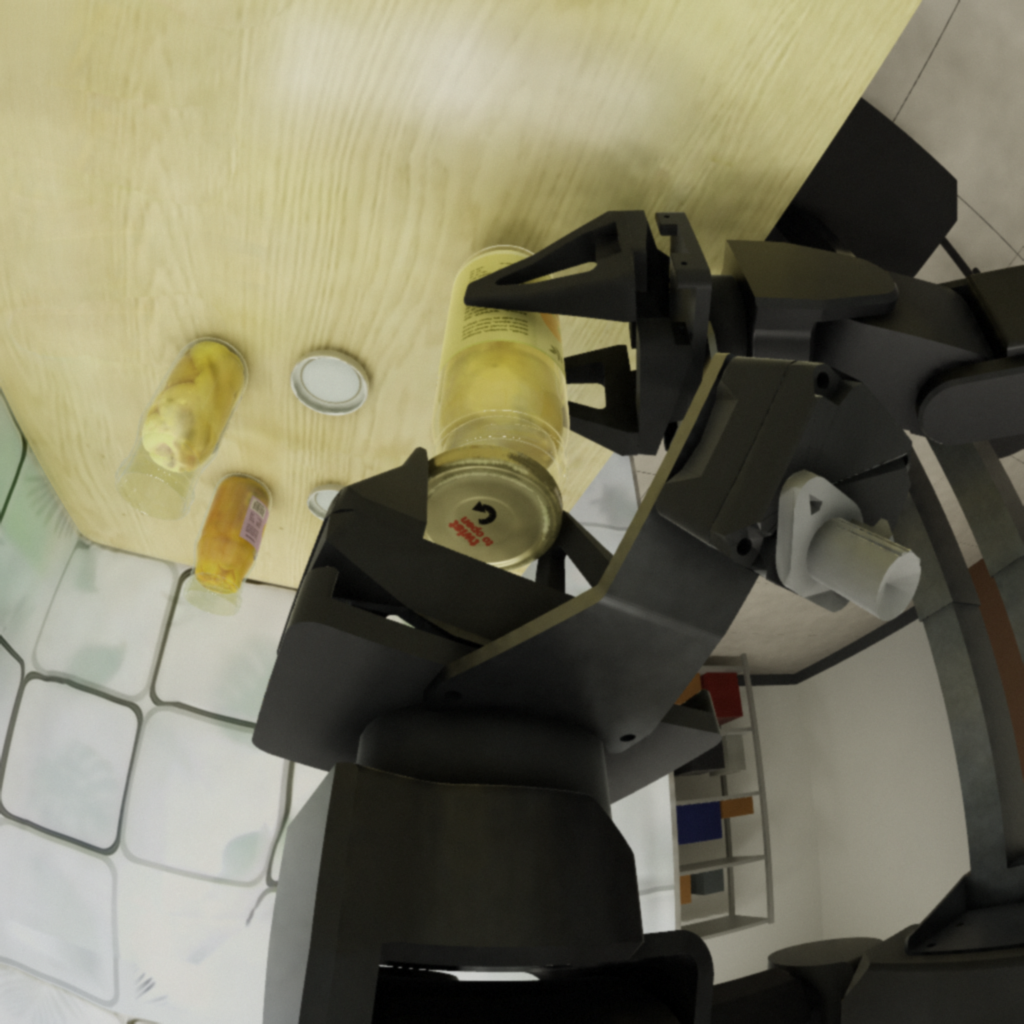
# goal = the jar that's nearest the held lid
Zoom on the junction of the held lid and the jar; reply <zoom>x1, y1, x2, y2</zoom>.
<zoom>320, 350, 620, 650</zoom>
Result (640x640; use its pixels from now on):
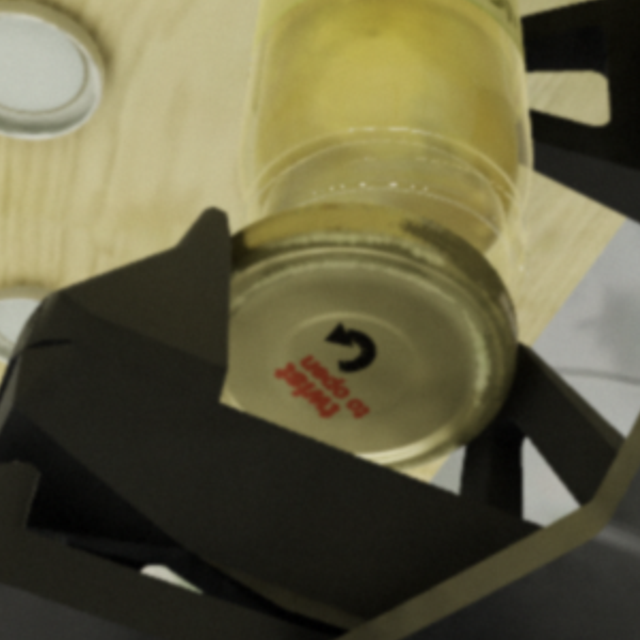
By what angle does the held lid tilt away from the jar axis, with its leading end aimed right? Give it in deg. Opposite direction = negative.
1
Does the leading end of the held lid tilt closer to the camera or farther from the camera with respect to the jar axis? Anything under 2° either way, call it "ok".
farther
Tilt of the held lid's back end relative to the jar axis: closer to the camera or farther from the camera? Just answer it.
closer
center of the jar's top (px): (382, 280)
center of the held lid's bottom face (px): (350, 336)
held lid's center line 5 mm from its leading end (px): (348, 356)
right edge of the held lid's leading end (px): (516, 343)
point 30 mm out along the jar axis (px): (378, 428)
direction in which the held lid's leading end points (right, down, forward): [0.01, -0.68, 0.74]
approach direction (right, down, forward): [0.01, -0.82, 0.57]
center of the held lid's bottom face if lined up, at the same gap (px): (380, 337)
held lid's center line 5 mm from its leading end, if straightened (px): (349, 360)
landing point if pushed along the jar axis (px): (352, 279)
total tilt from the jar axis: 13°
